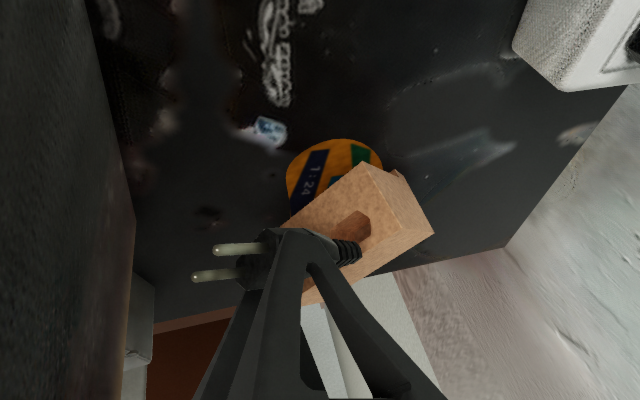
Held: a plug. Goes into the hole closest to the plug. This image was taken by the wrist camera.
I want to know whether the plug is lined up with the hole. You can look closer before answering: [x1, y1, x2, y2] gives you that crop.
[170, 100, 420, 350]
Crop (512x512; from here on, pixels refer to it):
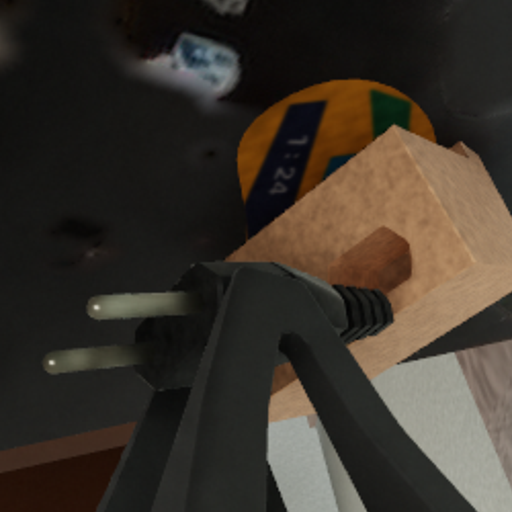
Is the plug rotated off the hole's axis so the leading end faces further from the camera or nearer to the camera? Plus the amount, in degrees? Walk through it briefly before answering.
If it were straight, the plug would be seen about 28° from end-on
It's seen about 41° from end-on
Its back end leans 41 - 28 = 13° further from the camera, so its leading end points nearer to the camera
Answer: nearer, 13 degrees
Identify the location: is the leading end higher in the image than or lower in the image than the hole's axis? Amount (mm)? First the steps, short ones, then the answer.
Leading end at [377, 312], hole at [368, 271]
Gap along the axis ≈ 1.6 mm
Pushed straight in, it lands at [380, 312]
Its miss has a component of 40.7 px toward the bottom of the picture
Scale that way ≈ 4.07 px/mm
Offset = 40.7 / 4.07 = 10.0 mm
Answer: lower, 10.0 mm
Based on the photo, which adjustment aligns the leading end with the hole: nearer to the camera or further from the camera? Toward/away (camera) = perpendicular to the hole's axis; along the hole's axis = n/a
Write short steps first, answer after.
Leading end at [377, 312], hole at [368, 271]
Gap along the axis ≈ 1.6 mm
Pushed straight in, it lands at [380, 312]
Its miss has a component of 13.7 px nearer to the camera
Scale that way ≈ 3.56 px/mm
Offset = 13.7 / 3.56 = 3.8 mm
Answer: further
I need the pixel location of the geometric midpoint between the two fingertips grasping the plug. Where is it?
[230, 321]
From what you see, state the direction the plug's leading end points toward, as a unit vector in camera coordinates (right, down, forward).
[0.72, 0.05, 0.69]
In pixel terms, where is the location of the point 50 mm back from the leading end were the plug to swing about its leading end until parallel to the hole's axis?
[249, 312]
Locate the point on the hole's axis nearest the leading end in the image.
[364, 270]
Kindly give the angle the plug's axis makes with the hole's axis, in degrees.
13 degrees
